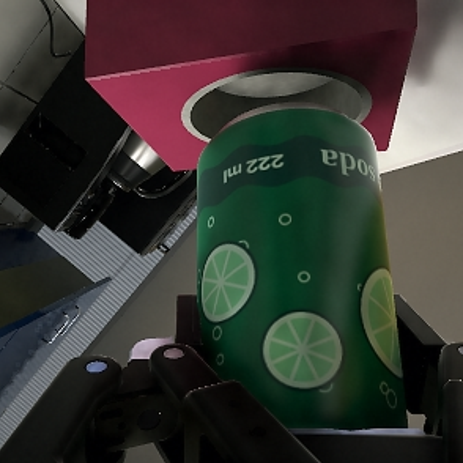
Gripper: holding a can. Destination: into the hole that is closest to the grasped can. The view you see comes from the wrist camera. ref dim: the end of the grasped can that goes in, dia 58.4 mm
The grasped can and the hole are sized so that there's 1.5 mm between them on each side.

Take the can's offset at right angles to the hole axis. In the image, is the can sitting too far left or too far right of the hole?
Right
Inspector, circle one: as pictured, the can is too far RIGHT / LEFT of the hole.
Right
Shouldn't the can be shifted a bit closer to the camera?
No
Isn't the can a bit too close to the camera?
Yes
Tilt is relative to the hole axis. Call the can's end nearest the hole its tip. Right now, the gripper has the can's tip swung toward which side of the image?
Left
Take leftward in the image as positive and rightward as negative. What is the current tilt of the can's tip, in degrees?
2°
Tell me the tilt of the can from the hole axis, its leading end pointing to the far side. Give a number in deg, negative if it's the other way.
12
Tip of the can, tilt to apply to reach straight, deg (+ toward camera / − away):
12°
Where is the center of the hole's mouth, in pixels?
(273, 116)
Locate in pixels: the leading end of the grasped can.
(282, 147)
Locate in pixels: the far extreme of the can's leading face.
(283, 183)
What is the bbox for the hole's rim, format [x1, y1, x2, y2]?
[189, 72, 362, 148]
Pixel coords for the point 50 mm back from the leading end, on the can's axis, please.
(290, 287)
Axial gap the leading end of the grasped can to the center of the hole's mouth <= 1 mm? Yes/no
no
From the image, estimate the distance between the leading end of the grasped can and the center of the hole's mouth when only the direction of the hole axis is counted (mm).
17 mm
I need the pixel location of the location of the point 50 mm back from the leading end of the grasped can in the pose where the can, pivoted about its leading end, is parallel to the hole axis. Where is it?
(284, 294)
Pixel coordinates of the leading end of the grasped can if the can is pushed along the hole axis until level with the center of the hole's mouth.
(282, 99)
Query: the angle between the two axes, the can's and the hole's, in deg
12 deg
